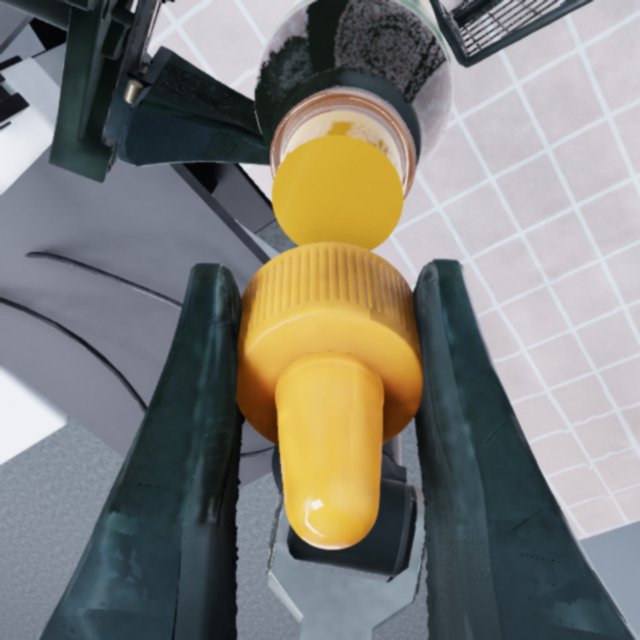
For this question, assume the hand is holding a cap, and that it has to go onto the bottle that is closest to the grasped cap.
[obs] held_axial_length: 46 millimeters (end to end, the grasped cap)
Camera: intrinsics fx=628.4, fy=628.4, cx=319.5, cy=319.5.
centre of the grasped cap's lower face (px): (327, 319)
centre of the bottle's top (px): (337, 200)
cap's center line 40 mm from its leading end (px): (330, 496)
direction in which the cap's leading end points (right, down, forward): [0.00, -0.56, 0.83]
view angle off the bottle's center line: 24°
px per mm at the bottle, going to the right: 5.2
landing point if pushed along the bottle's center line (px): (335, 266)
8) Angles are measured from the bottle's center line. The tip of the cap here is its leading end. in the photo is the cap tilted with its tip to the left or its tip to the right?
left
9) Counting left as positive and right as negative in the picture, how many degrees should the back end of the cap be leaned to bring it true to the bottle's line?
5°
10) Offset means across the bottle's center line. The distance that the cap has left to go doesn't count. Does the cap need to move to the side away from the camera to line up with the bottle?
No
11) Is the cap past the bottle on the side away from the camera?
Yes
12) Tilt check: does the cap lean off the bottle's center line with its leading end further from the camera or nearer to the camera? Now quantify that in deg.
further, 1°
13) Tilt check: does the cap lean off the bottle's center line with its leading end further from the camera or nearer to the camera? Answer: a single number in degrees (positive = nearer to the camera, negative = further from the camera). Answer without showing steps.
-1
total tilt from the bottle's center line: 5°
